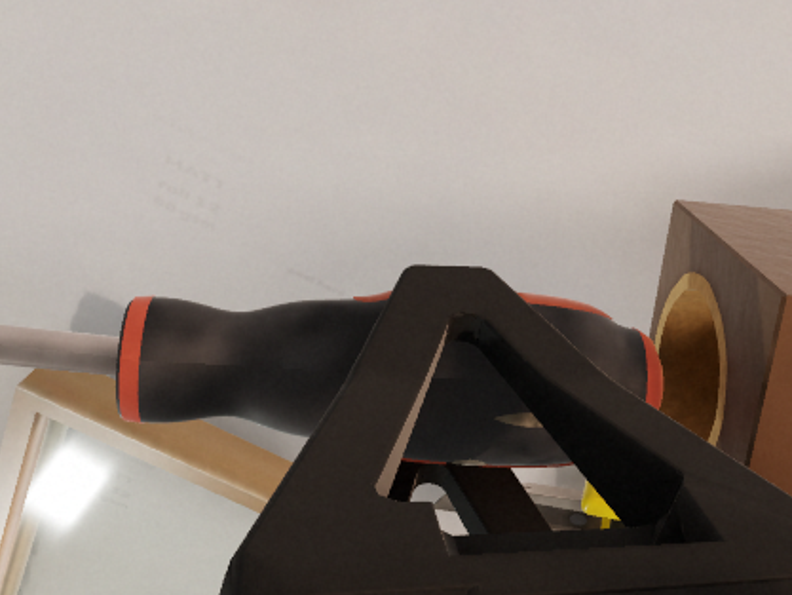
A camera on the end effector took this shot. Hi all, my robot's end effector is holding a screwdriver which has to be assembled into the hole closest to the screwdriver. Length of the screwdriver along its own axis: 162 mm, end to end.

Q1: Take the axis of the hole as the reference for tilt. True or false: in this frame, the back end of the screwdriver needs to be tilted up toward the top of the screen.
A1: False
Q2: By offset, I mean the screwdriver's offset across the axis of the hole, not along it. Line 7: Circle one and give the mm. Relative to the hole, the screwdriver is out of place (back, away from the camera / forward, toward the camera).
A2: Forward, toward the camera, 3 mm
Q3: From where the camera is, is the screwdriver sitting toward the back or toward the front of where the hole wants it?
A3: front
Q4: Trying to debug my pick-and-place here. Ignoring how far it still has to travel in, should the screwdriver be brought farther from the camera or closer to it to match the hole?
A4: Farther
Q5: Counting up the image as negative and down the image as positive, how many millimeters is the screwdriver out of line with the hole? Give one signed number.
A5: +2 mm
